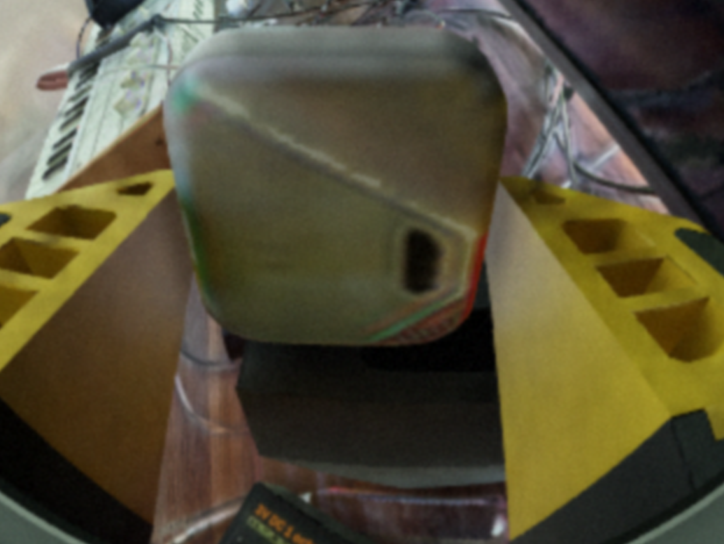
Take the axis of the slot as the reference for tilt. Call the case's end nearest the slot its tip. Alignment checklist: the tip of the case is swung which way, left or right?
right
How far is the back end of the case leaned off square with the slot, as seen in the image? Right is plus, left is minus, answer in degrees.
-3°
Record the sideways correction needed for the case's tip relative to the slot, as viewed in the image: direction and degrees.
Left, 3°
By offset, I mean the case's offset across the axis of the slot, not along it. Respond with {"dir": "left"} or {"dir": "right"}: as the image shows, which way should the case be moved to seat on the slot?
{"dir": "right"}
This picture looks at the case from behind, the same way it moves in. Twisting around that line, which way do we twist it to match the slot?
Clockwise.
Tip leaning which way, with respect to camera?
Toward the camera.
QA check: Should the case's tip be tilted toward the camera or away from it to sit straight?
The tip should be tilted 7° away from the camera.
